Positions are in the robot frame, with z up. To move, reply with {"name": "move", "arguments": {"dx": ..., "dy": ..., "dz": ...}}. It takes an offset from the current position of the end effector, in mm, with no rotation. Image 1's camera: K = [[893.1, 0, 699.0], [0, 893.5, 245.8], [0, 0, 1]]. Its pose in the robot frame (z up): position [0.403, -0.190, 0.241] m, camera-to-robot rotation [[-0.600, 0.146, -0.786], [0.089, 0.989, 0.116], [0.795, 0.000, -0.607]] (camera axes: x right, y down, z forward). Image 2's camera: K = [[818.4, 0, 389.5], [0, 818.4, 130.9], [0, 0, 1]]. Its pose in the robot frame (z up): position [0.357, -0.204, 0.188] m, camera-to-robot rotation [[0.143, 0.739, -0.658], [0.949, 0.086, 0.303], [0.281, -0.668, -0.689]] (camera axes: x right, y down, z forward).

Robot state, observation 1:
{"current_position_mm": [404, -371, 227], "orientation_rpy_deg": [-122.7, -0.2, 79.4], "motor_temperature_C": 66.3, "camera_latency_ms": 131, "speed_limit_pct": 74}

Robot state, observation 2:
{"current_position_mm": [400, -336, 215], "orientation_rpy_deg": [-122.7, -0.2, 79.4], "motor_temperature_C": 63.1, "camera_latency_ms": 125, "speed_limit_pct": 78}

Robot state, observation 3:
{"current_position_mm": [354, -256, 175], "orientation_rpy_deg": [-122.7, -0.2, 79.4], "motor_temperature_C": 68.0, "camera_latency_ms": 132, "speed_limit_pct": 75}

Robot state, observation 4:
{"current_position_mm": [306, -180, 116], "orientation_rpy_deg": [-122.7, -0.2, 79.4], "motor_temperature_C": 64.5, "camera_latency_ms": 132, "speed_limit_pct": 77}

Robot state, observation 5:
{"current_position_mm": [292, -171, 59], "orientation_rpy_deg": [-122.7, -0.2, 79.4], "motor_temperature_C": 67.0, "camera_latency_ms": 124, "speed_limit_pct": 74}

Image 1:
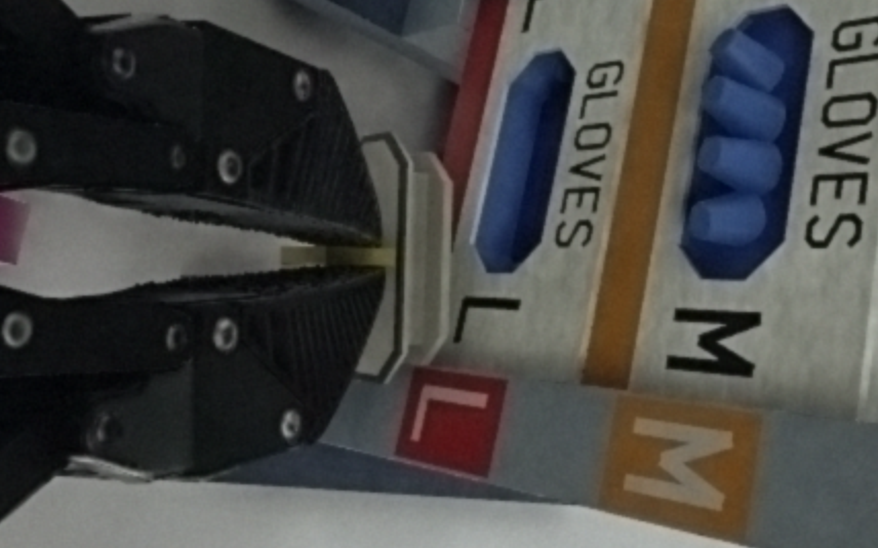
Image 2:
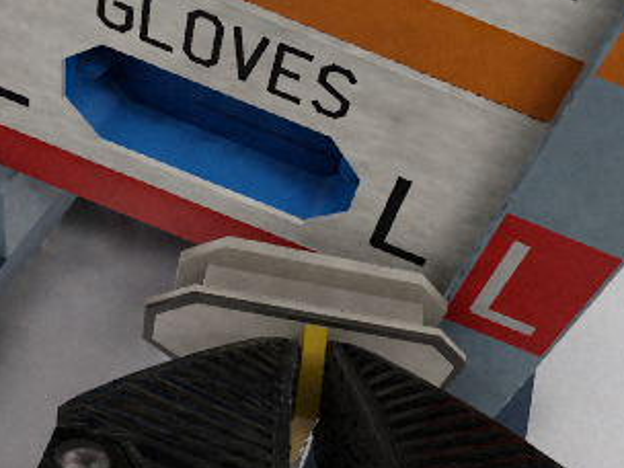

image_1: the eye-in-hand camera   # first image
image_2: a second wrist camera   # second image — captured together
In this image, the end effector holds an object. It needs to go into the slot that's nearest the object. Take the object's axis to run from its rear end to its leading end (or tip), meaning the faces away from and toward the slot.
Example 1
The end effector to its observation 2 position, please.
{"name": "move", "arguments": {"dx": 108, "dy": -165, "dz": 156}}
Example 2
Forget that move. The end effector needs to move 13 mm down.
{"name": "move", "arguments": {"dx": 0, "dy": 0, "dz": -13}}
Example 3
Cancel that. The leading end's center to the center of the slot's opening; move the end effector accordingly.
{"name": "move", "arguments": {"dx": -22, "dy": -22, "dz": 16}}
